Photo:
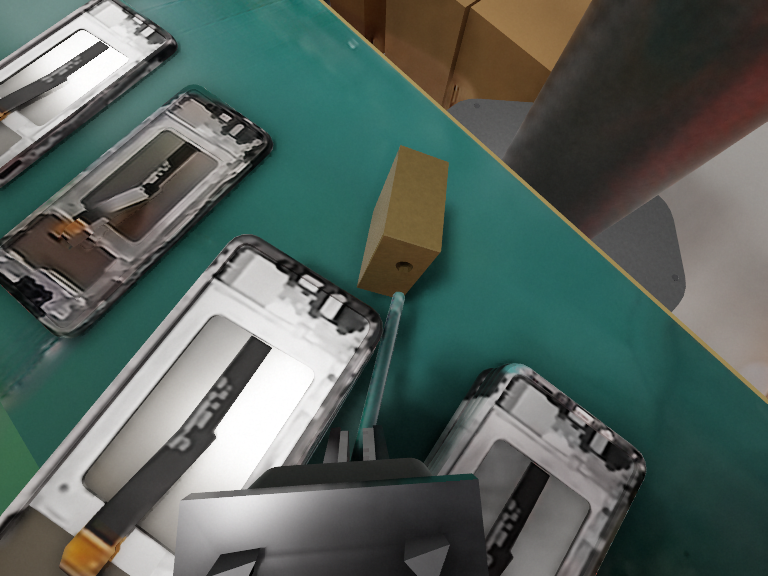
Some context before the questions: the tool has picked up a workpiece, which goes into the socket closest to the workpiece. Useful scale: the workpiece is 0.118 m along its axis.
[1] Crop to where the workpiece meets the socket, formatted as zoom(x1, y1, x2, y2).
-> zoom(340, 240, 460, 360)
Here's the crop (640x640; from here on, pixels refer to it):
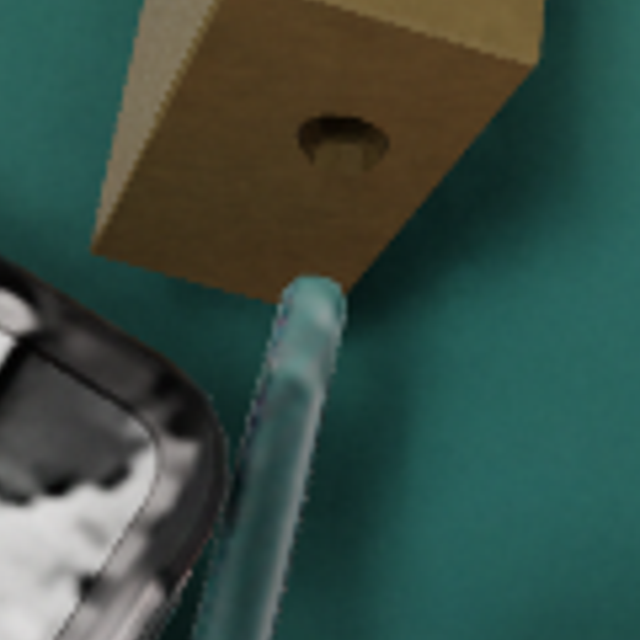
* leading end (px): (319, 289)
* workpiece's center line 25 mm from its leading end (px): (250, 575)
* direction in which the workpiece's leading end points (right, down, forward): [0.24, -0.89, 0.38]
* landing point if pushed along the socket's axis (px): (332, 204)
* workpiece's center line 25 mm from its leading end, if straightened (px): (278, 572)
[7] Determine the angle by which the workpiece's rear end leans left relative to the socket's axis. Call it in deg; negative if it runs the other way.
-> 5
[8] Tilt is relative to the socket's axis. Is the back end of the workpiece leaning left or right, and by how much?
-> Left, 5°
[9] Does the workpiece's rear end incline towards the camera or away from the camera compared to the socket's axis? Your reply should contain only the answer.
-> away
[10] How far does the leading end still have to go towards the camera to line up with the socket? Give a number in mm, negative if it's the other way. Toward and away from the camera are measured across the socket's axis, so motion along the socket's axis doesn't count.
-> 9.7
